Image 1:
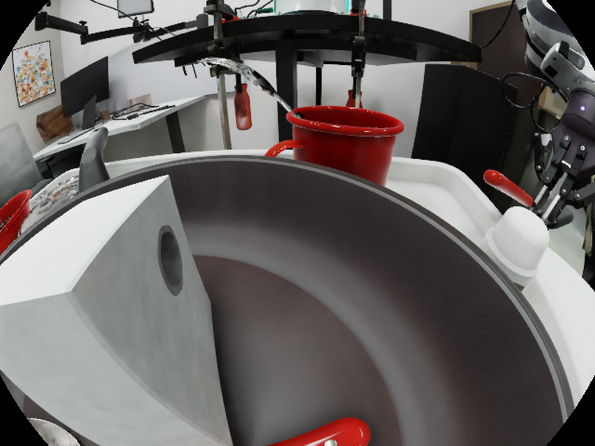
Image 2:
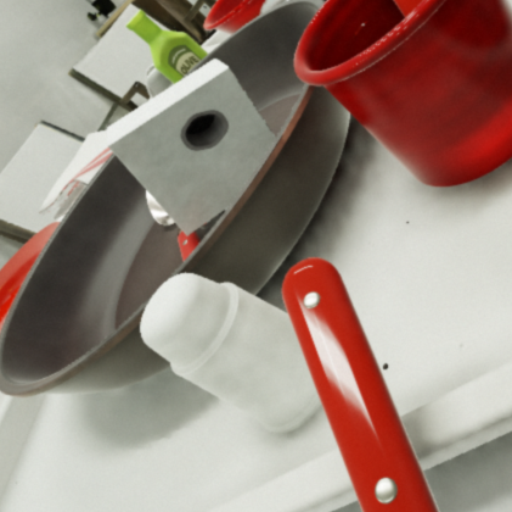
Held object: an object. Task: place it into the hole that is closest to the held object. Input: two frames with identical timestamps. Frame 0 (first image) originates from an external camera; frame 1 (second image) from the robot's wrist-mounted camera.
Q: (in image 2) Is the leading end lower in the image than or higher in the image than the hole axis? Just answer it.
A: higher

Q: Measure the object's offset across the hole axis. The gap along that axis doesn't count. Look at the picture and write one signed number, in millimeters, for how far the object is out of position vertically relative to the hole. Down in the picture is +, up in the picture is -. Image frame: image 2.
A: -2.6 mm

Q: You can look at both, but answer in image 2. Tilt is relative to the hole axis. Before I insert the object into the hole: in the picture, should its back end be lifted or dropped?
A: Lifted
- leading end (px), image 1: (488, 175)
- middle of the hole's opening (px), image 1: (171, 258)
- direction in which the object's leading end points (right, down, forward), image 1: [-0.96, -0.15, -0.22]
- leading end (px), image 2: (302, 263)
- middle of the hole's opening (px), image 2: (204, 130)
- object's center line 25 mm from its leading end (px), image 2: (330, 332)
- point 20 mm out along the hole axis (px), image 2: (210, 138)
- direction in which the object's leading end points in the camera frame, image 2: [-0.38, -0.66, 0.64]
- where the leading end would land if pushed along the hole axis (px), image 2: (203, 126)
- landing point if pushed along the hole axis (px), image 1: (169, 250)
